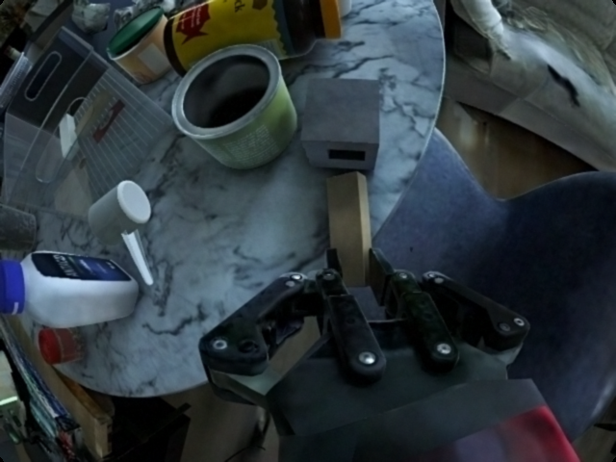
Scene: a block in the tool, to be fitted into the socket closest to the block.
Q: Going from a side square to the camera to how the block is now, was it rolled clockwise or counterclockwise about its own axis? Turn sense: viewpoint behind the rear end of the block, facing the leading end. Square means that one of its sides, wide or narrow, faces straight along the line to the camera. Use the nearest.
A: Counterclockwise

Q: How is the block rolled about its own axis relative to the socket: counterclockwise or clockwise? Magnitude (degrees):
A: 27° counterclockwise

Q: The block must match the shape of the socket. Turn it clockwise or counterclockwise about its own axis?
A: Clockwise

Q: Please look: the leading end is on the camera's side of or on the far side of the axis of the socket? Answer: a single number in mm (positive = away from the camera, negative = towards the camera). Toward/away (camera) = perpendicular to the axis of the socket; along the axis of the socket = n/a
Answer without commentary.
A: 8

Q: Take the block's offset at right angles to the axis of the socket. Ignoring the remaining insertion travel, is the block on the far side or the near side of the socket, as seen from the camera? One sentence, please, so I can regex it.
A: It is on the far side.

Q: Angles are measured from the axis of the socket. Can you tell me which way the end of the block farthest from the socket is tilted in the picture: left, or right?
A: Right

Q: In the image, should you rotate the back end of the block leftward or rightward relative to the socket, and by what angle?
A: Leftward, 8°
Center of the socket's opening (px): (346, 155)
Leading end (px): (346, 177)
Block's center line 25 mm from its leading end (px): (348, 211)
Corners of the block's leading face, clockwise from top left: (325, 178), (357, 170), (366, 176), (336, 182)
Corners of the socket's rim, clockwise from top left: (326, 149), (365, 151), (364, 160), (328, 158)
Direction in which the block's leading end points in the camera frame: [-0.04, -0.99, 0.13]
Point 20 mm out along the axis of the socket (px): (344, 182)
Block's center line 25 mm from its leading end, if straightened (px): (343, 211)
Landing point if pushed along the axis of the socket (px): (347, 159)
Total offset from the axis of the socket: 8 mm
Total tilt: 8°
